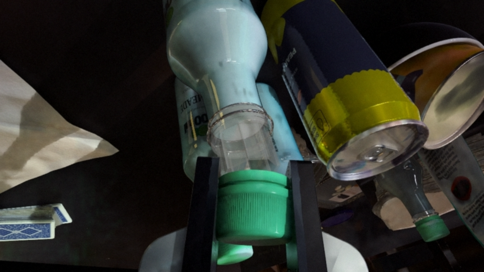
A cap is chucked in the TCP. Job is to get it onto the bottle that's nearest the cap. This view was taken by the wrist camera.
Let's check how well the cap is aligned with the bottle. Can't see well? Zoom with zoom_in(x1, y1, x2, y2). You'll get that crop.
zoom_in(180, 110, 340, 270)
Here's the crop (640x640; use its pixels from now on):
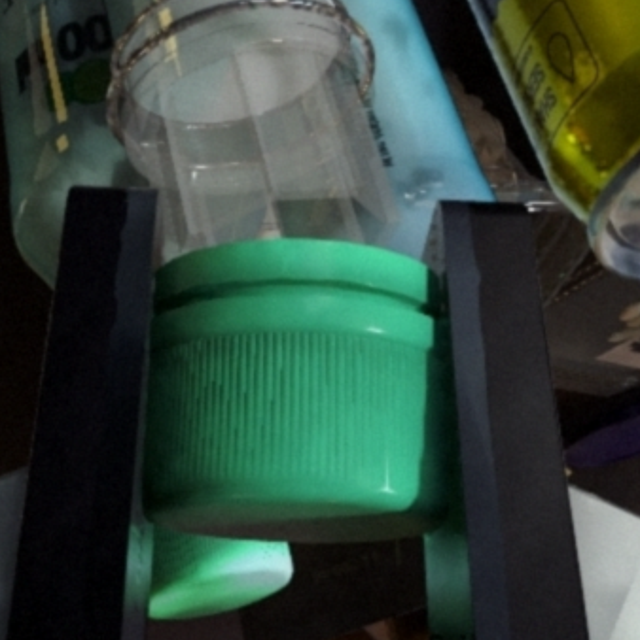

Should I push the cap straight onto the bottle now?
Not yet. Tilt the cap's tail end 15° right and 7° closer to the camera, pivoting on its leading end. Then guide it straight on.

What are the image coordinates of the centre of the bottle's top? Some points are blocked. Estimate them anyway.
x=286, y=251

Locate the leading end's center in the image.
x=295, y=289

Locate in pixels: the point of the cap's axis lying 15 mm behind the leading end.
x=294, y=471

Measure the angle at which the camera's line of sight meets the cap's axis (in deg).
72°

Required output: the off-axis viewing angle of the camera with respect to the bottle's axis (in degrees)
62°

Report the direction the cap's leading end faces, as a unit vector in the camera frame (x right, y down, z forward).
[0.03, -0.89, 0.46]

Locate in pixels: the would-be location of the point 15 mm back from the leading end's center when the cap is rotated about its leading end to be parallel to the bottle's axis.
x=342, y=459

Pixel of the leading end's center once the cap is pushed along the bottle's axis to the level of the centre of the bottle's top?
x=285, y=251
